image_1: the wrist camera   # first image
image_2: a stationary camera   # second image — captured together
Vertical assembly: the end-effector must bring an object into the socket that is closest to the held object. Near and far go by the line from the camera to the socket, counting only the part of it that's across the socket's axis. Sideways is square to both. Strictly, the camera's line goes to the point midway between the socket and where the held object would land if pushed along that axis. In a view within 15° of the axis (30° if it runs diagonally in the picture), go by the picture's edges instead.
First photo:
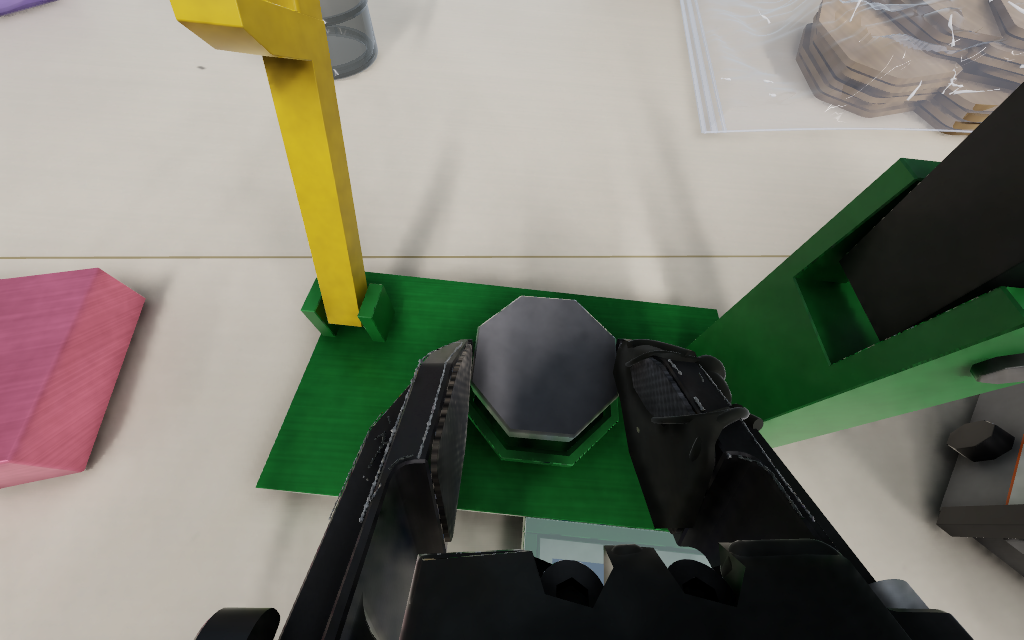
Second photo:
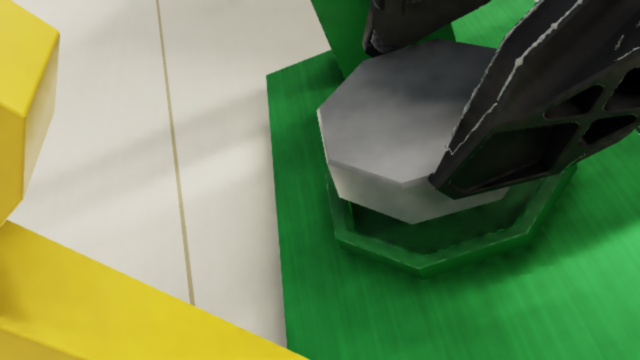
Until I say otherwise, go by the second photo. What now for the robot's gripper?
Swing the object's tail end 5° to the left and 2° away from the viewer, pivoting on its bottom. Then guide it straight in.
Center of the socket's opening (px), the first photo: x=540, y=380
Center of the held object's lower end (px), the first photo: x=542, y=370
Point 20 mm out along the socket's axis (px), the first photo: x=549, y=357
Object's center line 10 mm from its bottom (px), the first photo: x=544, y=361
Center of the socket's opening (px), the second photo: x=439, y=165
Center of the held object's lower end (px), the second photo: x=430, y=144
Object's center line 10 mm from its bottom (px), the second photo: x=422, y=110
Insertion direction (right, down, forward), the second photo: [0.36, 0.69, 0.63]
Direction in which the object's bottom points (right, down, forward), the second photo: [0.27, 0.69, 0.67]
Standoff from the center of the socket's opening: 7.4 mm
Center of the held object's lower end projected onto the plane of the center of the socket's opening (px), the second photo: x=438, y=167
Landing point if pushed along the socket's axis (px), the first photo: x=539, y=378
